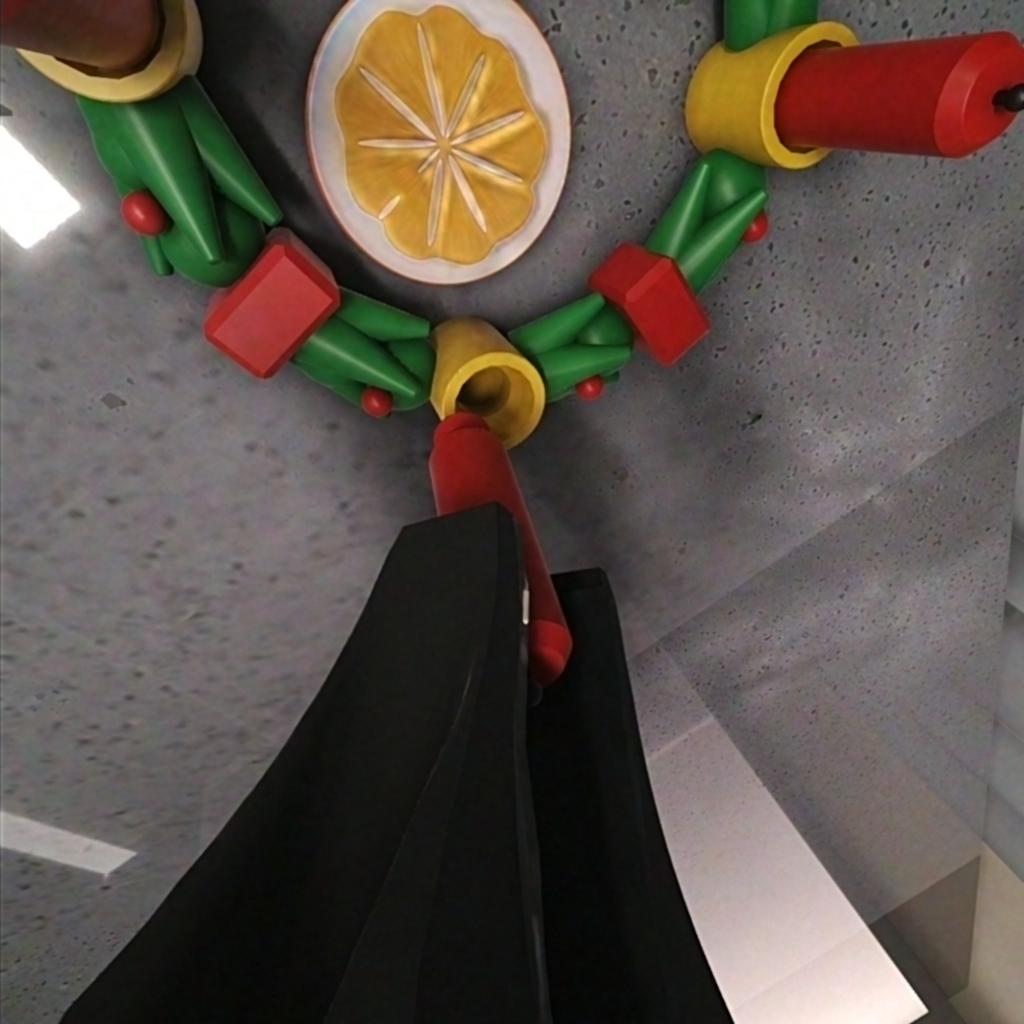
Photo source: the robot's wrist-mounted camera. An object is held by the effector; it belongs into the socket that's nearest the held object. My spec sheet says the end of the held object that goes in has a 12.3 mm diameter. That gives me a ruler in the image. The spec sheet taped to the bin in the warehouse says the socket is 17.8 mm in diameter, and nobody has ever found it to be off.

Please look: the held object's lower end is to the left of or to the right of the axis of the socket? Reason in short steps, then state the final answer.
Leading end at (461, 433), socket at (495, 405)
Gap along the axis ≈ 3.9 mm
Pushed straight in, it lands at (456, 425)
Its miss has a component of 39.4 px to the left
Scale that way ≈ 4.38 px/mm
Offset = 39.4 / 4.38 = 9.0 mm
Answer: Left
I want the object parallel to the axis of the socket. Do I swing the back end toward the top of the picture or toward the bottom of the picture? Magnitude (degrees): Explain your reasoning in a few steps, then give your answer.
Leading end at (461, 433)
50 mm back along its center line: (507, 612)
If it were straight, that would be at (547, 577)
The difference has a component of 30.2 px toward the bottom of the picture
At about 4.88 px/mm, that's 30.2 / 4.88 = 6.2 mm
Its back end leans asin(6.2 / 50) = 7° that way, so its leading end points toward the top of the picture
Answer: Up, 7°
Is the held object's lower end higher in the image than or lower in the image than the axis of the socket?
Lower
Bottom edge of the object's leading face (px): (462, 456)
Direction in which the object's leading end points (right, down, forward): [-0.21, -0.65, 0.73]
